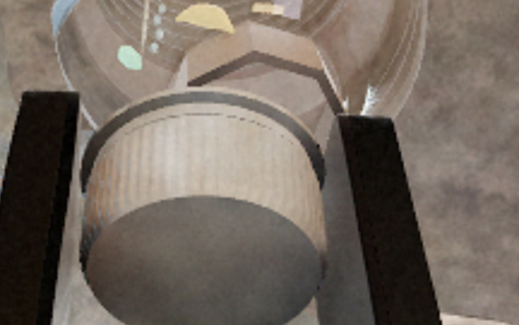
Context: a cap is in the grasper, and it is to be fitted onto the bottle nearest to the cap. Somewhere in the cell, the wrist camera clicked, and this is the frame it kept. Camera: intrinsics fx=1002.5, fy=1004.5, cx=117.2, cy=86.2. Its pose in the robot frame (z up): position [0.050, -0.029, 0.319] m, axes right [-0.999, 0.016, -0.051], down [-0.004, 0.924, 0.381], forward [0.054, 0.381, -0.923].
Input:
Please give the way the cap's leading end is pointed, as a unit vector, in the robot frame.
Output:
[-0.01, -0.32, -0.95]
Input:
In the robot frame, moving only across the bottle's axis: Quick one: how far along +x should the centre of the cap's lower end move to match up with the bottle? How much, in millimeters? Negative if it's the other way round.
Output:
-7.7
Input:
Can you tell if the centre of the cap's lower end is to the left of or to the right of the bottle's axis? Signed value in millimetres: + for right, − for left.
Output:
-7.9
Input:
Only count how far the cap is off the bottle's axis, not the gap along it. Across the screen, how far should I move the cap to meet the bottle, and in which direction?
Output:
7.9 mm to the right
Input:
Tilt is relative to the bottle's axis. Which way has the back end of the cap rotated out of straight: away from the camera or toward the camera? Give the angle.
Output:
Away from the camera, 18°
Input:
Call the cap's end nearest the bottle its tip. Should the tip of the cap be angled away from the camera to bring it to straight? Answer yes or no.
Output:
yes
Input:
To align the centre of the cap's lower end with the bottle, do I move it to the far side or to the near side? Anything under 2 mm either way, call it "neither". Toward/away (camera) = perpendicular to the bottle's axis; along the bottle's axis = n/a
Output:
neither
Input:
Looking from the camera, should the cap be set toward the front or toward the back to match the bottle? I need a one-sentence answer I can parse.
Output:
It should be set toward the front.
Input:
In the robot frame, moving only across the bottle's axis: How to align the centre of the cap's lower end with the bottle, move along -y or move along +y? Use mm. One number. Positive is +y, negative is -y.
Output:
-2.1
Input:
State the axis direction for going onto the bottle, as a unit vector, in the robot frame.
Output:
[0.00, 0.00, -1.00]
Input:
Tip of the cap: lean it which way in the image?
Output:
Left
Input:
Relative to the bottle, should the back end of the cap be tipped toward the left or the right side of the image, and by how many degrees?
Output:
Toward the right side, 3 degrees
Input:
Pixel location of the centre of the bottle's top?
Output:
(259,138)
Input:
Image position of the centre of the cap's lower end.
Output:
(201,176)
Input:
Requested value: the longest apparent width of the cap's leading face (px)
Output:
244 px
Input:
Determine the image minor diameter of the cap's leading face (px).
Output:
170 px
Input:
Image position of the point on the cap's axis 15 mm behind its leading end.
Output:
(202,271)
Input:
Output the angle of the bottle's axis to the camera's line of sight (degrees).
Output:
26 deg
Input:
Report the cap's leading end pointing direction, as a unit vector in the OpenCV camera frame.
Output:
[0.05, -0.65, 0.75]
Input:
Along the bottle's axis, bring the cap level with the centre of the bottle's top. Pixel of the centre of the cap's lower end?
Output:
(200,151)
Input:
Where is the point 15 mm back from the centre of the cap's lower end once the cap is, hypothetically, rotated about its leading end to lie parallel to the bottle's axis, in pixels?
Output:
(205,238)
